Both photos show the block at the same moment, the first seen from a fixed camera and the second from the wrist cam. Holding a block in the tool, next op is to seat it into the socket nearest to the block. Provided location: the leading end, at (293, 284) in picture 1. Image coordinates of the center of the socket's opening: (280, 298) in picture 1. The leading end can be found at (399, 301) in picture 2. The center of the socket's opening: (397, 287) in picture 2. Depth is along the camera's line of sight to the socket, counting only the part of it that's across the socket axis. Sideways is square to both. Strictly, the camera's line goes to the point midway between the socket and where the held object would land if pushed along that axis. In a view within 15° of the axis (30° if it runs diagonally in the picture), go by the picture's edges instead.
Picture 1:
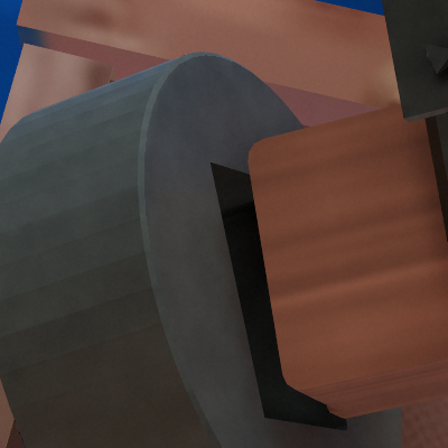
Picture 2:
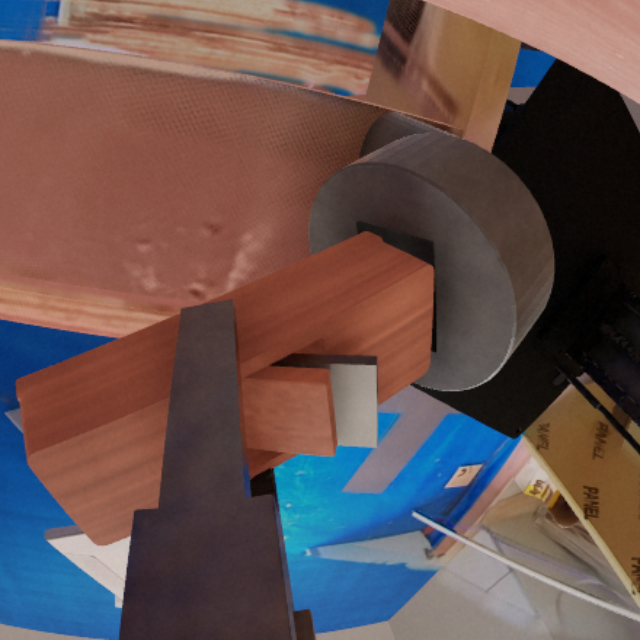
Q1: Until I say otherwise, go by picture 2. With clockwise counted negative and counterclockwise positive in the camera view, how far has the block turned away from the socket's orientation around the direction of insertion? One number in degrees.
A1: -2°

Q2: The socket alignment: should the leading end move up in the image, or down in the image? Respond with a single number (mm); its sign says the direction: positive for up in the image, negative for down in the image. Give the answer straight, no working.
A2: 3.6

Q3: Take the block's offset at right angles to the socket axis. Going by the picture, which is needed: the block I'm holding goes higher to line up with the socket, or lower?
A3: higher

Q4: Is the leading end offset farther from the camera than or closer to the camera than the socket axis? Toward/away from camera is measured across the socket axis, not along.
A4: Closer

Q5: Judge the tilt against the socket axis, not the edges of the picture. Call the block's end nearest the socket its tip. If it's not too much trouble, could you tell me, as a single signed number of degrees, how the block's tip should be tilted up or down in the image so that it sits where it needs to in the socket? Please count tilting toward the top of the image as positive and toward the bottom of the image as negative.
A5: +8°

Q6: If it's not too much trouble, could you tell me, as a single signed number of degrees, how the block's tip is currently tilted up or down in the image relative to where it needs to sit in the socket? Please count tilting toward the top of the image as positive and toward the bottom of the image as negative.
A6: -8°
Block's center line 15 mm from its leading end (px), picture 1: (384, 262)
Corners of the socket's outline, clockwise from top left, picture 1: (210, 161), (295, 188), (348, 431), (264, 417)
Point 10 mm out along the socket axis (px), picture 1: (335, 280)
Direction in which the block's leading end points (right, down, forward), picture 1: [-0.91, 0.23, 0.35]
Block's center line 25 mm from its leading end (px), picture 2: (334, 337)
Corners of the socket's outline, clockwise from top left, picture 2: (355, 220), (433, 241), (436, 353), (369, 323)
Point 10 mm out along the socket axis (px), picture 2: (378, 304)
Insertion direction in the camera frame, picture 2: [0.78, -0.41, 0.47]
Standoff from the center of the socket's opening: 4.9 mm
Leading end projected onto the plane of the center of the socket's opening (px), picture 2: (409, 293)
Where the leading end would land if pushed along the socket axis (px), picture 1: (267, 293)
